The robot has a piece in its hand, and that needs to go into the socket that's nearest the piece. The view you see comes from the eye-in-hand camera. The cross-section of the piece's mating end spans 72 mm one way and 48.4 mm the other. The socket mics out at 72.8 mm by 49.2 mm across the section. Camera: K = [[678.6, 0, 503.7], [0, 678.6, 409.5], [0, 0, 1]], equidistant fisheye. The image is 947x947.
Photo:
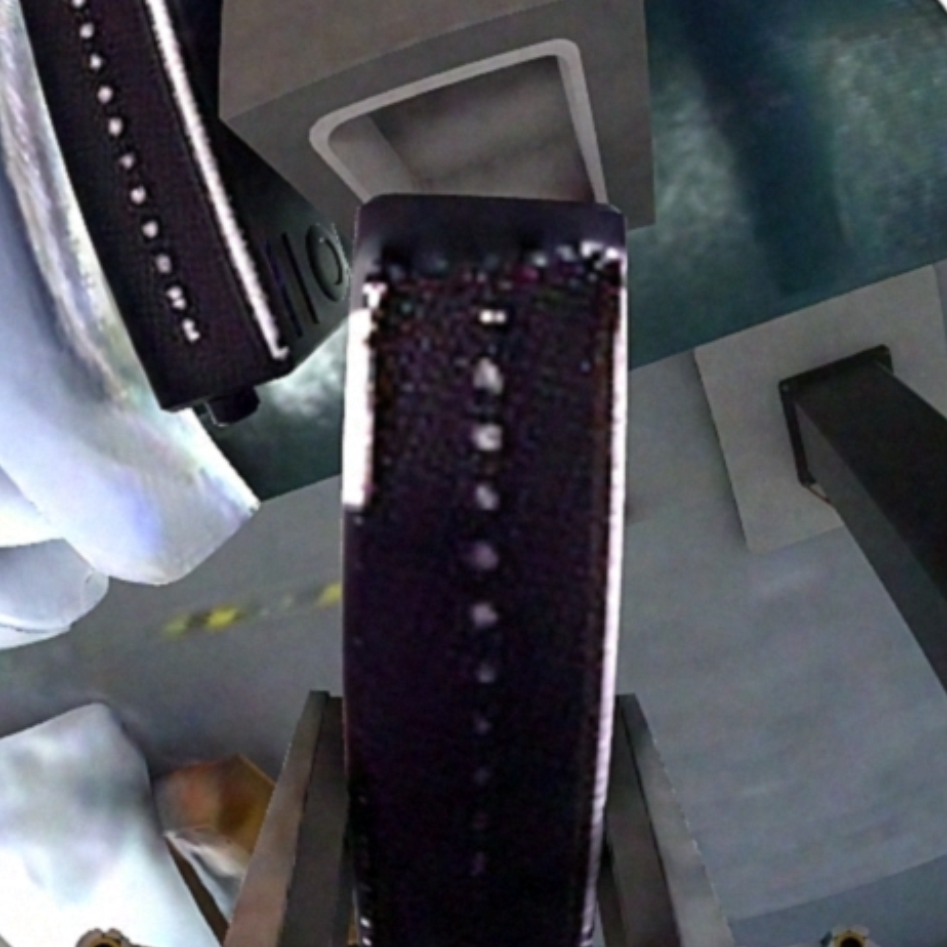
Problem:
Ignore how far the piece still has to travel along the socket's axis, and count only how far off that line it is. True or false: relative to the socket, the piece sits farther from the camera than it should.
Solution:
True

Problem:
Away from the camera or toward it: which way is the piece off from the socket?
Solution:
away

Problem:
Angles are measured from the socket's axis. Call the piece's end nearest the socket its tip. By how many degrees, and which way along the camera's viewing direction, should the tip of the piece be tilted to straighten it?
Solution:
9° away from the camera

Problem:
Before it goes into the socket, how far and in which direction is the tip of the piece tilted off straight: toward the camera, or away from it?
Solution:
9° toward the camera

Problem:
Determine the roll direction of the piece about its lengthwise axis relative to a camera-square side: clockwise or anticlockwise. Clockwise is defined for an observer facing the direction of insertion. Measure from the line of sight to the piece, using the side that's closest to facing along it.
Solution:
clockwise

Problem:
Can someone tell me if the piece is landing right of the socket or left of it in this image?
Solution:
It's landing left of it.

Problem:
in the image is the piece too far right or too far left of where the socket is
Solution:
too far left

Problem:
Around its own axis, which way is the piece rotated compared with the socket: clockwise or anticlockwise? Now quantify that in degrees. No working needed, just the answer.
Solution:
16 deg clockwise

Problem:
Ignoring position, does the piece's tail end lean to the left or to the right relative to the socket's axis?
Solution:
left

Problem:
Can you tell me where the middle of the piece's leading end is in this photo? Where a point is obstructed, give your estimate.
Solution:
[484, 251]

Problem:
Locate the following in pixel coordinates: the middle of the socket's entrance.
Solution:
[483, 180]

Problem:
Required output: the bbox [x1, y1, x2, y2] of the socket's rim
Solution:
[314, 49, 601, 266]

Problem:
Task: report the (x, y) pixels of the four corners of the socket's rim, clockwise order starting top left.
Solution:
[314, 132], [564, 49], [601, 219], [432, 266]

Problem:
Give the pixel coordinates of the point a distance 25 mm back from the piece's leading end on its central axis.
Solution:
[480, 362]

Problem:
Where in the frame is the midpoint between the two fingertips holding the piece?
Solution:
[472, 722]

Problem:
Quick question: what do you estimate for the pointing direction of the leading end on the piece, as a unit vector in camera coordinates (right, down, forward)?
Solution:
[0.03, -1.00, 0.06]

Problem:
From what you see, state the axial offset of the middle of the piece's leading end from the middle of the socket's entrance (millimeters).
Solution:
17

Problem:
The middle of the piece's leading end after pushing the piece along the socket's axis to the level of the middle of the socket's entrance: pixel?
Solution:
[470, 187]

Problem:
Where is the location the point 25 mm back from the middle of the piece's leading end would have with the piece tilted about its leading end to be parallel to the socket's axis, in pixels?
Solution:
[506, 355]
